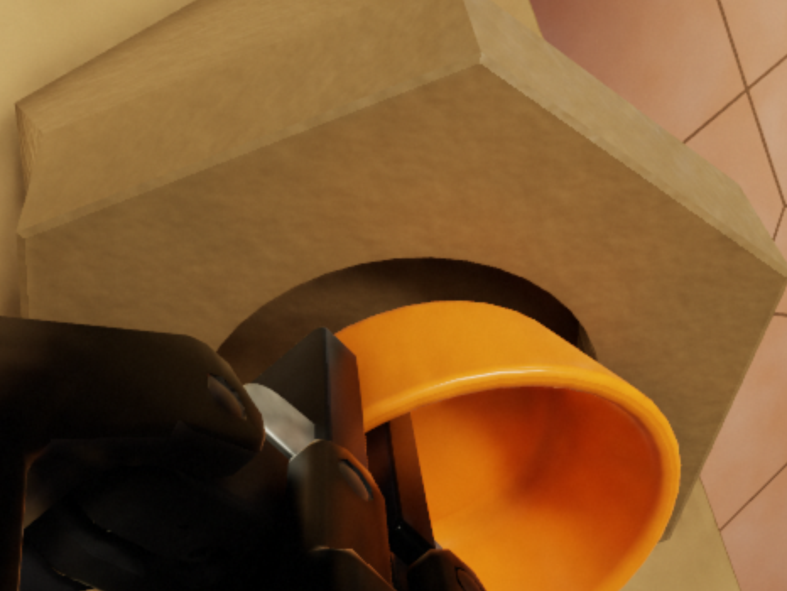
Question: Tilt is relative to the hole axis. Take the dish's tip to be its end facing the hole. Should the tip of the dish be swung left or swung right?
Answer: It should be swung right.
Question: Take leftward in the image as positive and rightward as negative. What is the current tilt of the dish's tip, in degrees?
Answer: 10°
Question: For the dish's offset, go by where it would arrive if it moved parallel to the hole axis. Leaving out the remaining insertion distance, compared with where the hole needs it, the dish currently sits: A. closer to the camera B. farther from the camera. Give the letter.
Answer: A
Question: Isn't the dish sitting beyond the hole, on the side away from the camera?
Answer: No
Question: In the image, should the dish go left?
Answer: Yes
